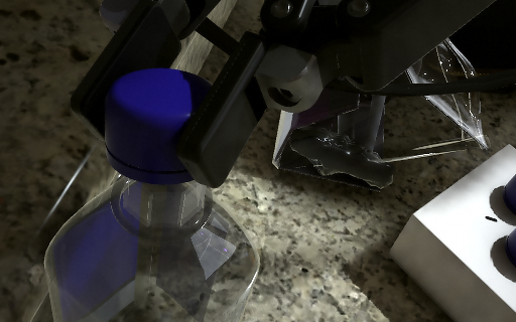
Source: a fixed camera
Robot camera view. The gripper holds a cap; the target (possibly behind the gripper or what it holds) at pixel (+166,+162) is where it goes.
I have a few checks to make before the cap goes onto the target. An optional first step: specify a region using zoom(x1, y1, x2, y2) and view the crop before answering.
zoom(40, 40, 260, 260)
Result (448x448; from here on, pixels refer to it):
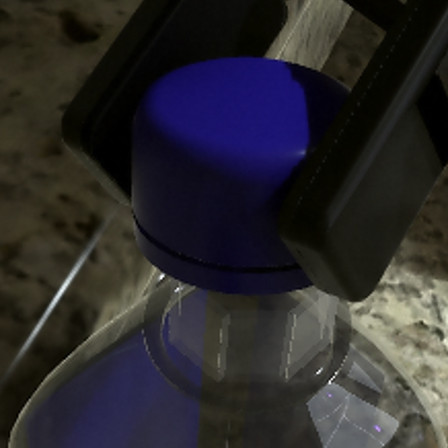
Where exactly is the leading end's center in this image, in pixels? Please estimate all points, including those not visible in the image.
(250, 229)
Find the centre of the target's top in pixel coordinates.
(257, 249)
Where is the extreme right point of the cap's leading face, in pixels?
(363, 235)
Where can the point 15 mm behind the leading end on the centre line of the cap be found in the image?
(253, 132)
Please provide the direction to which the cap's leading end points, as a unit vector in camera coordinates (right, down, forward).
[-0.11, 0.83, 0.54]
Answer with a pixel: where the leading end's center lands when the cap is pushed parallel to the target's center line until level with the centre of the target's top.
(246, 262)
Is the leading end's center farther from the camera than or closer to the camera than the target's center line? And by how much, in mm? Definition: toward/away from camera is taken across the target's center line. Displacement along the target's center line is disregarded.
2.5 mm closer
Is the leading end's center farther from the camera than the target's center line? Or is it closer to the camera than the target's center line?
Closer
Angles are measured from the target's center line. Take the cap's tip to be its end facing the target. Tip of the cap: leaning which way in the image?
Right
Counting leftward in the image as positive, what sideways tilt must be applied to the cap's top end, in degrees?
-3°
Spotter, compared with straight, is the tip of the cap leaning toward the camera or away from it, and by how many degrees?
Toward the camera, 18°
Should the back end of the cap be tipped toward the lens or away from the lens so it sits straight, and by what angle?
Toward the lens, 18°
